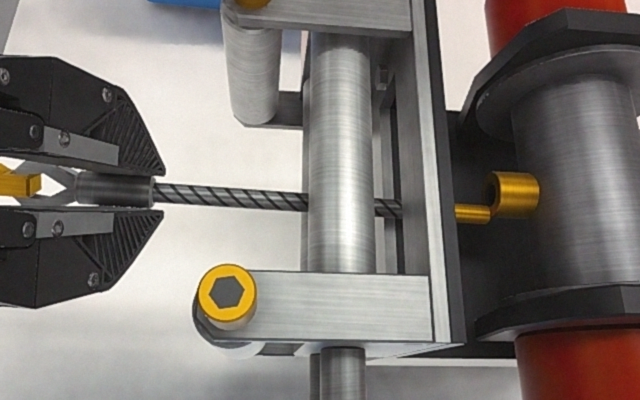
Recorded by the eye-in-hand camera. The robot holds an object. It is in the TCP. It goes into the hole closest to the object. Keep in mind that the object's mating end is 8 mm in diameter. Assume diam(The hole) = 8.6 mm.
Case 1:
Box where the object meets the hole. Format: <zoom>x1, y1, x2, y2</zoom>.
<zoom>430, 170, 530, 270</zoom>
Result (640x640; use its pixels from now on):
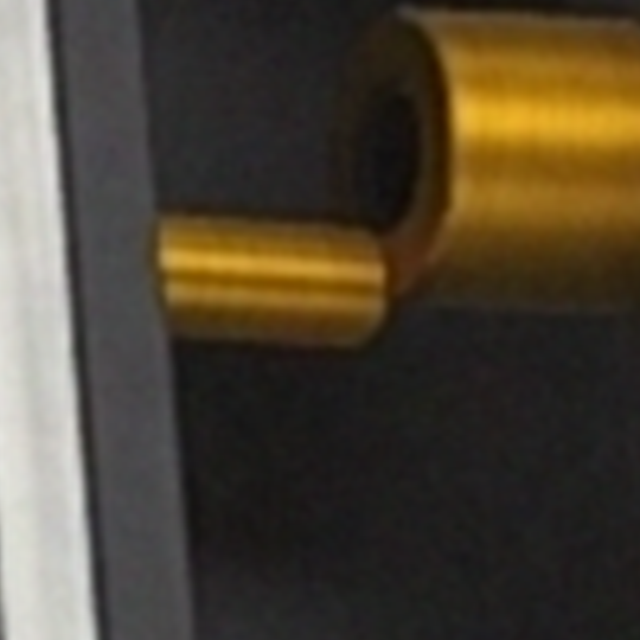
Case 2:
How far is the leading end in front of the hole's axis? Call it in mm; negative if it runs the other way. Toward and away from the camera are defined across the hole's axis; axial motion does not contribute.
-1.4
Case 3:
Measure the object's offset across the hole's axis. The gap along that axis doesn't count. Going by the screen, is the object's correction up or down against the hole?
The correction is up on the screen.
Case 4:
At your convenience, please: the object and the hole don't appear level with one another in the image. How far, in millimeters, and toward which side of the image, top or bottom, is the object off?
Toward the bottom, 9.0 mm
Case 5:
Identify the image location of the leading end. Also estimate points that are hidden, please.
(365, 288)
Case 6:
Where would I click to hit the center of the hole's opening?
(387, 156)
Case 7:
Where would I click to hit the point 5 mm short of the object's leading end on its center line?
(296, 283)
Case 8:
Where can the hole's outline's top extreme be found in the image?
(390, 87)
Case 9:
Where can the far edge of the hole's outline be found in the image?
(358, 157)
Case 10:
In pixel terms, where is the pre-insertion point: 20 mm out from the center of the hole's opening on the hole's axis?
(100, 143)
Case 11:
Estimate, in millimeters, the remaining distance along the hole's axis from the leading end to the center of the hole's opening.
0.5 mm
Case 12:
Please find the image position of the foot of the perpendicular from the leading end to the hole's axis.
(380, 156)
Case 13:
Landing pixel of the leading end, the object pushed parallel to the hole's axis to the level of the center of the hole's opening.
(372, 288)
